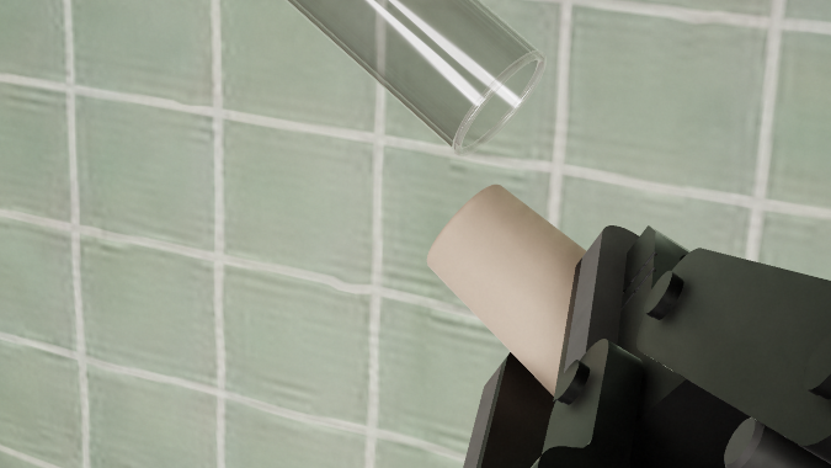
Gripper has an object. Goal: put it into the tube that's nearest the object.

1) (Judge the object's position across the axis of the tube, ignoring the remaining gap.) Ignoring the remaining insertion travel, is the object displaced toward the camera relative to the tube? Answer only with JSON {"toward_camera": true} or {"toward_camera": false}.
{"toward_camera": true}
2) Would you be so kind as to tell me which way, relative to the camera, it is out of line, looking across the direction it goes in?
Toward the camera
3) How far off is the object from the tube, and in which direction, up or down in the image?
17 mm down
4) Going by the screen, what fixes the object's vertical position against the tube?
Bring it higher
